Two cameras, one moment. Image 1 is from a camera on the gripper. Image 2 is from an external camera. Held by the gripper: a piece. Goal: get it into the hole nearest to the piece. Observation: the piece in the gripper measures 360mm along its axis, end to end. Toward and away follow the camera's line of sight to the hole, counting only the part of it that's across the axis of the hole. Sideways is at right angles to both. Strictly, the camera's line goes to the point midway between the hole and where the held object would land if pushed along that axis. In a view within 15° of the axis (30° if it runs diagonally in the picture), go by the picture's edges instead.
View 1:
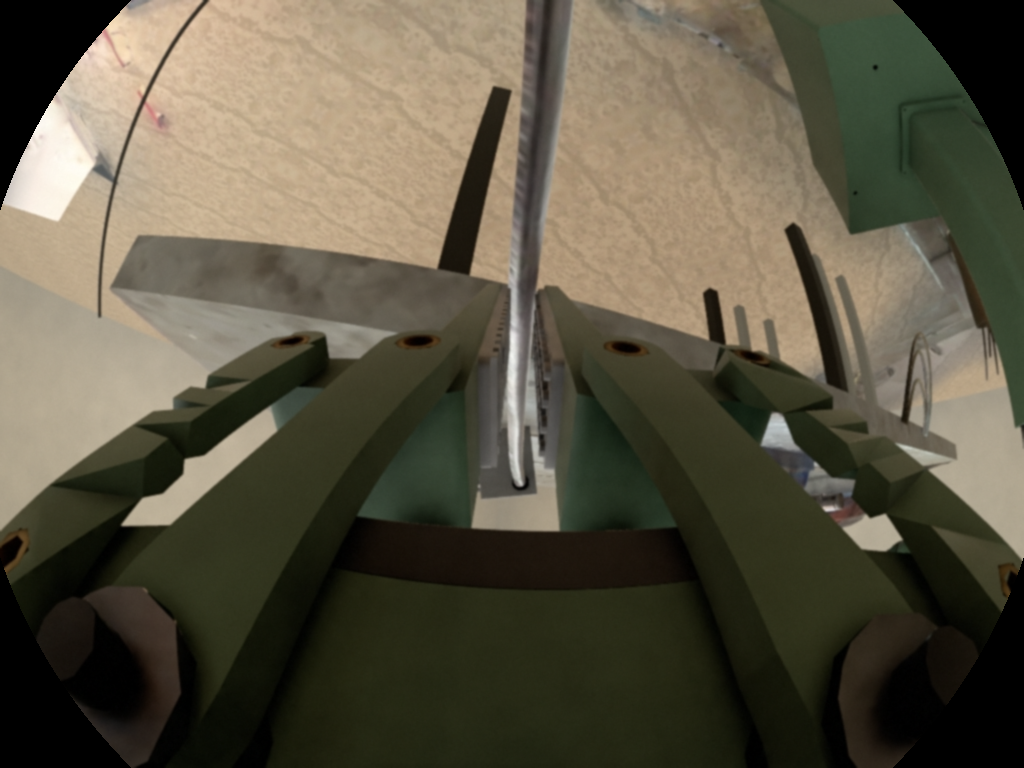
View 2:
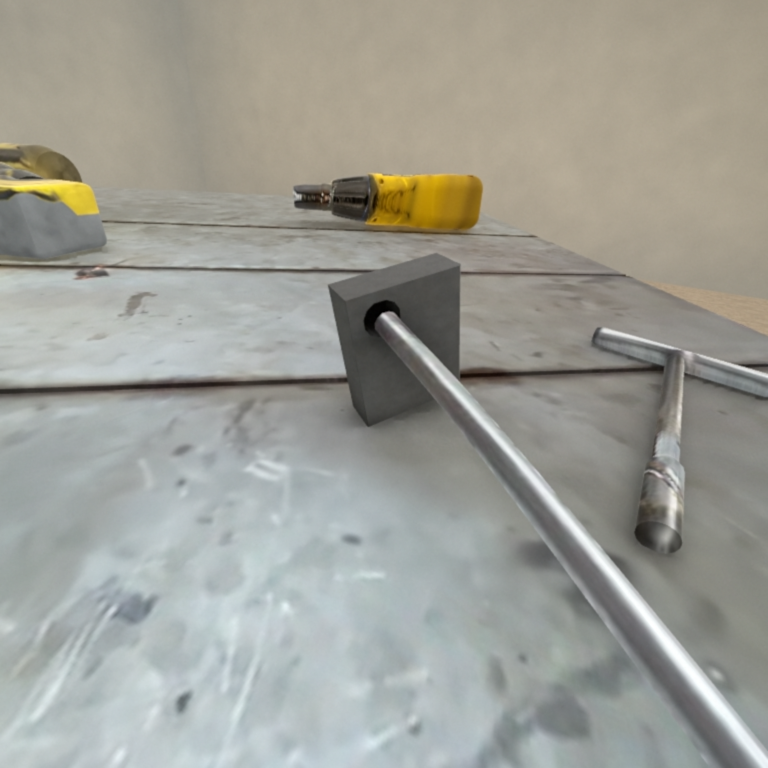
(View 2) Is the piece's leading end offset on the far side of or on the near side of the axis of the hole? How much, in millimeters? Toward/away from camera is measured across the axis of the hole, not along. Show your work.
Leading end at [385, 322], hole at [382, 318]
Gap along the axis ≈ 1.6 mm
Pushed straight in, it lands at [383, 320]
Its miss has a component of 2.2 px to the far side
Scale that way ≈ 2.18 px/mm
Offset = 2.2 / 2.18 = 1.0 mm
So: 1.0 mm to the far side
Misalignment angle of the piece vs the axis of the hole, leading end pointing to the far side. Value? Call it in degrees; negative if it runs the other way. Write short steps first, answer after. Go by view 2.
Leading end at [385, 322]
50 mm back along its center line: [457, 416]
If it were straight, that would be at [465, 391]
The difference has a component of 13.8 px to the far side
At about 2.19 px/mm, that's 13.8 / 2.19 = 6.3 mm
Its back end leans asin(6.3 / 50) = 7° that way, so its leading end points to the near side
So: -7
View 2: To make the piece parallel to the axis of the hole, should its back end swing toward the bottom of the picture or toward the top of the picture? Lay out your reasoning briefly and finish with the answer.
Leading end at [385, 322]
50 mm back along its center line: [457, 416]
If it were straight, that would be at [465, 391]
The difference has a component of 25.1 px toward the bottom of the picture
At about 3.51 px/mm, that's 25.1 / 3.51 = 7.2 mm
Its back end leans asin(7.2 / 50) = 8° that way, so its leading end points toward the top of the picture
So: Up
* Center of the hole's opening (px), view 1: [520, 482]
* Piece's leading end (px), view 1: [519, 481]
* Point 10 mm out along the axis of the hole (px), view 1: [520, 481]
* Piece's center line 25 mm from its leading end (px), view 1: [520, 472]
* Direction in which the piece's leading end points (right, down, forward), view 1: [0.01, 0.50, 0.86]
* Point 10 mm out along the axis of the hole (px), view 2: [394, 329]
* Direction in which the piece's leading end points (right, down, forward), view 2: [-0.42, -0.66, 0.63]
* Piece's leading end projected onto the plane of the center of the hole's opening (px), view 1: [519, 481]
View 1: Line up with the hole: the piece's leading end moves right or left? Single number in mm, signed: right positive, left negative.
0.6
